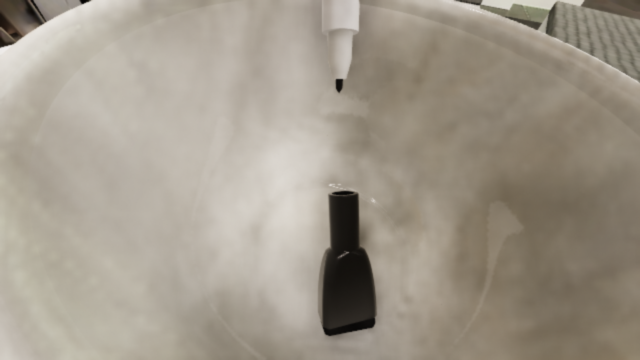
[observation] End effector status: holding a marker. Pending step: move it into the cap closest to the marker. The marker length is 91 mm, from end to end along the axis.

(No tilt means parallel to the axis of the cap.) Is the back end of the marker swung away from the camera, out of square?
No
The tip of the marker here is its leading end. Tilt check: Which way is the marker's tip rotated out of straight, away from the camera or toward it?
The tip is rotated 11° away from the camera.
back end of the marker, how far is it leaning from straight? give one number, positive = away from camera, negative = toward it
-11°
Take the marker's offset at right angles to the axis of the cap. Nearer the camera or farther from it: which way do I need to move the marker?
Farther from it.
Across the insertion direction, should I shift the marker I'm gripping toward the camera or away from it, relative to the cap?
I should shift it away from the camera.
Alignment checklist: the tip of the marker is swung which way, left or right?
left
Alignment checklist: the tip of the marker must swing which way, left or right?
right
